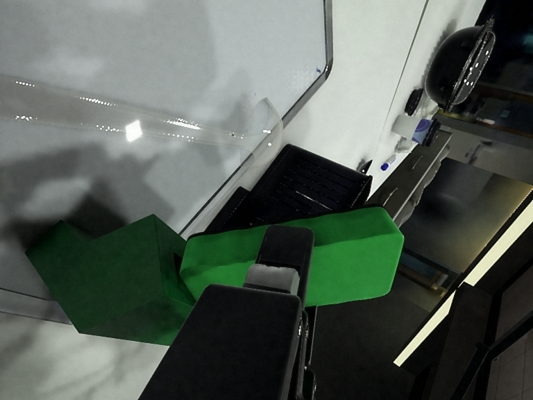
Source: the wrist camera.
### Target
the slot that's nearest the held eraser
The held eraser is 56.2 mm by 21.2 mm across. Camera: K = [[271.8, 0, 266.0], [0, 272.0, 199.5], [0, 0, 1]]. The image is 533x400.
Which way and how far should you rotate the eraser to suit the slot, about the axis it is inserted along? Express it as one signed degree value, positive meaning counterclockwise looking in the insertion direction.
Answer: +14.6°
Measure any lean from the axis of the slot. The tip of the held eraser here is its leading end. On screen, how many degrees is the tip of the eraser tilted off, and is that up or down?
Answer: 14.2°, up
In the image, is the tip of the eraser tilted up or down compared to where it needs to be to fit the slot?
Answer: up
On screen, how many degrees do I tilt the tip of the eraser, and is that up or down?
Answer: 14.2°, down
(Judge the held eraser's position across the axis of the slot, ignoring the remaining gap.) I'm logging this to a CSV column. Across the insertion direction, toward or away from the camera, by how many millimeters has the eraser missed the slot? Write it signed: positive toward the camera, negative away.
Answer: 19
